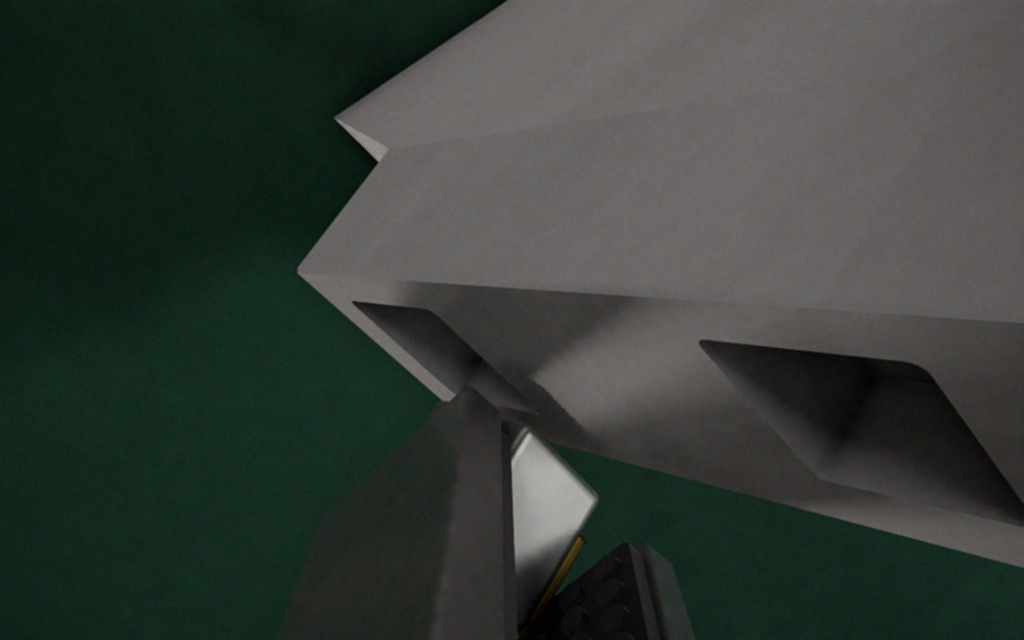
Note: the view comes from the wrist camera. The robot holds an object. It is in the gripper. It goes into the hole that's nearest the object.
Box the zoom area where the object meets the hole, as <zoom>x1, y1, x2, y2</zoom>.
<zoom>250, 30, 860, 640</zoom>
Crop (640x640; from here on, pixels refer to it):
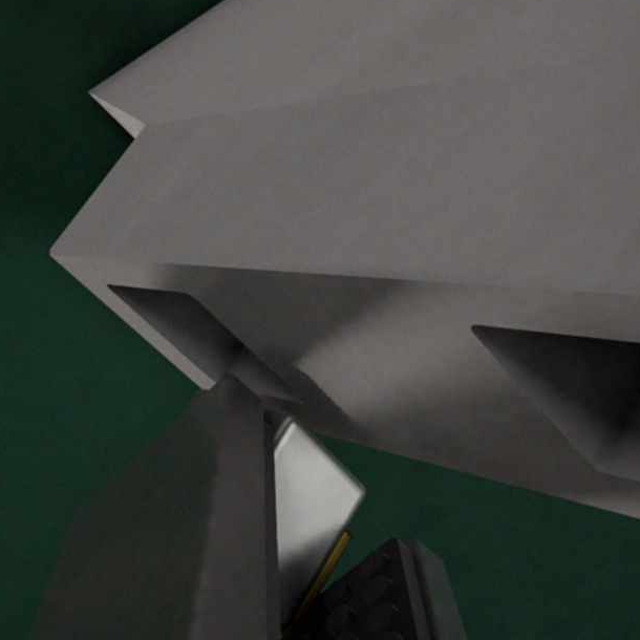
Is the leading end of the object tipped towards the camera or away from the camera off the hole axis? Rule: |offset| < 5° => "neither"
neither
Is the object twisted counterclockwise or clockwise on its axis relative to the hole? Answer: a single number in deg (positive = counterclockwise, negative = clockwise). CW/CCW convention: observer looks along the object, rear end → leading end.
-5.0
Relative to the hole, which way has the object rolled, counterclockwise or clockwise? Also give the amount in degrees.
5.0° clockwise
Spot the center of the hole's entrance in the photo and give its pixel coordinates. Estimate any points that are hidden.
[203, 342]
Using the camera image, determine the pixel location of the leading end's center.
[287, 440]
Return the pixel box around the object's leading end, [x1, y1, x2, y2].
[197, 383, 381, 499]
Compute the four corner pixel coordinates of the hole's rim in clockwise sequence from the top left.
[103, 283], [189, 293], [309, 405], [215, 383]
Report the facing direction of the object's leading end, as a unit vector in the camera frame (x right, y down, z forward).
[0.53, -0.78, 0.33]
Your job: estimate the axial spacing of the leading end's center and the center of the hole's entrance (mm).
4
